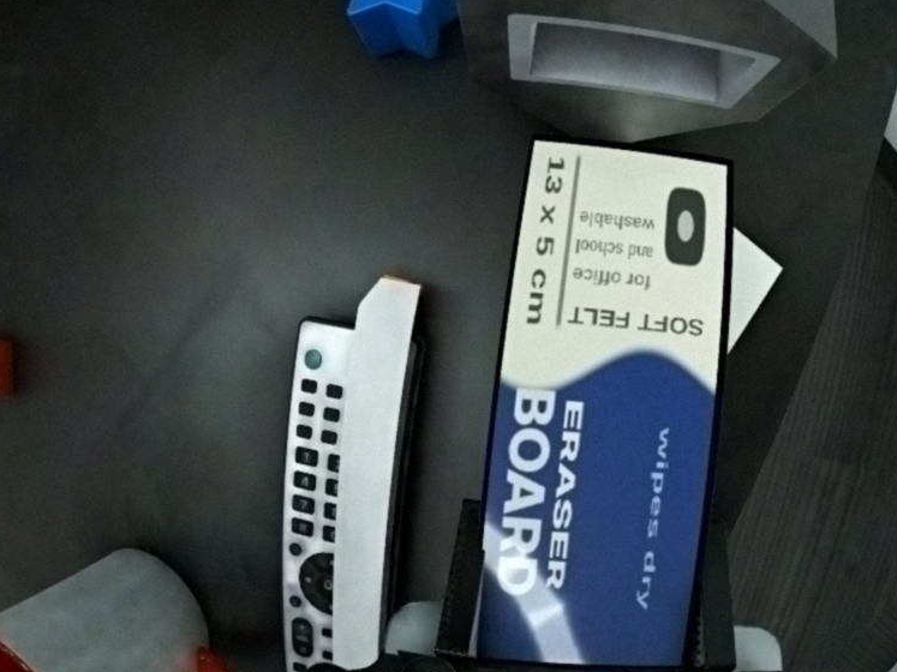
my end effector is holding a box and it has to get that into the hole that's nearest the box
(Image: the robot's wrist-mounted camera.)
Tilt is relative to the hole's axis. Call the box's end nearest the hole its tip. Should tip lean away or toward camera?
toward
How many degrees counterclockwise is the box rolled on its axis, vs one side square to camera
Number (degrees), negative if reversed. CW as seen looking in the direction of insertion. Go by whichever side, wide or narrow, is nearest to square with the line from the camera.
-5
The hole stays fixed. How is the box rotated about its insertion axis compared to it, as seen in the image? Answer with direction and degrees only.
counterclockwise 4 degrees
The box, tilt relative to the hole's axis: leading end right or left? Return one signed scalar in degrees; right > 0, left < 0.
+1
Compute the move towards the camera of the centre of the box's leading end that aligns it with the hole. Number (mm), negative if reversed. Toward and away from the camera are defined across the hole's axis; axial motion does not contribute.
+10.0
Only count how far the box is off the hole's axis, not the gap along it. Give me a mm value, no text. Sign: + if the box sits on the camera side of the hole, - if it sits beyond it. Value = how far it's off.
-10.0
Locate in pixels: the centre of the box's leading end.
(628, 167)
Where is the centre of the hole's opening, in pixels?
(635, 64)
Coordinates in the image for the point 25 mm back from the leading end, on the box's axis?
(620, 252)
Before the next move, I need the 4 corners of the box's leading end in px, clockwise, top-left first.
(531, 128), (736, 157), (707, 202), (534, 179)
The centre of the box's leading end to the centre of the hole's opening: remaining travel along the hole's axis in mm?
26.6 mm
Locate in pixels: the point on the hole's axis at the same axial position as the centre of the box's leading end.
(628, 156)
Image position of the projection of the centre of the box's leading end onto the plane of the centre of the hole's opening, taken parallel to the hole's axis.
(635, 79)
